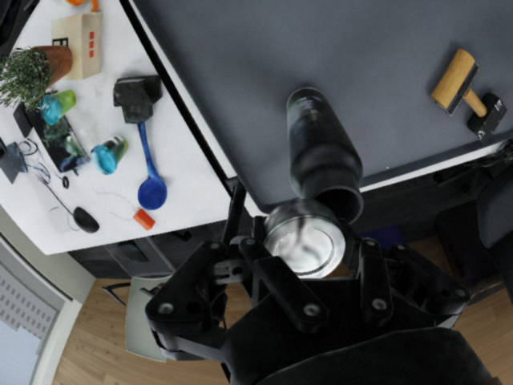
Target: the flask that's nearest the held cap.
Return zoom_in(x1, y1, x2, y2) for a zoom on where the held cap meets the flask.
zoom_in(160, 130, 360, 330)
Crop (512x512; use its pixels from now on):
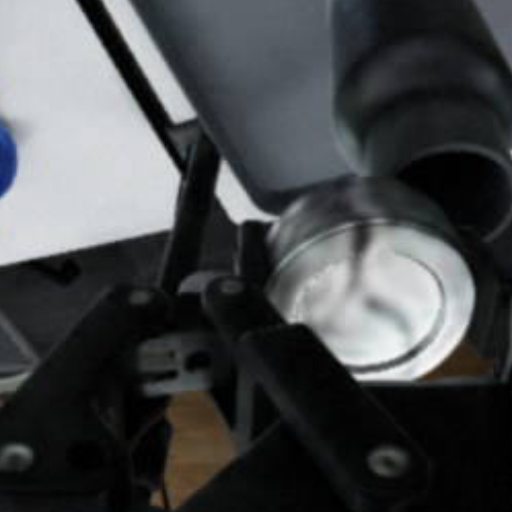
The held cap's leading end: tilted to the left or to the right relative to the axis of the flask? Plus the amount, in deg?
8° left
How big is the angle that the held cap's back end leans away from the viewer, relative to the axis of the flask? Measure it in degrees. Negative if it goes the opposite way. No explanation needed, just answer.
-15
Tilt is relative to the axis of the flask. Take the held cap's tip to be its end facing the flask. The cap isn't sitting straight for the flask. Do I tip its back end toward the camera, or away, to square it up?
Away
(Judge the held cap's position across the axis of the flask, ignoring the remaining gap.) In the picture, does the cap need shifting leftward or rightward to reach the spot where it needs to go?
It needs shifting rightward.
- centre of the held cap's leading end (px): [359, 266]
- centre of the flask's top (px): [447, 205]
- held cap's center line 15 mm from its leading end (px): [367, 297]
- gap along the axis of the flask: 22.6 mm
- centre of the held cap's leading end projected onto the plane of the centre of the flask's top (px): [356, 210]
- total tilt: 17°
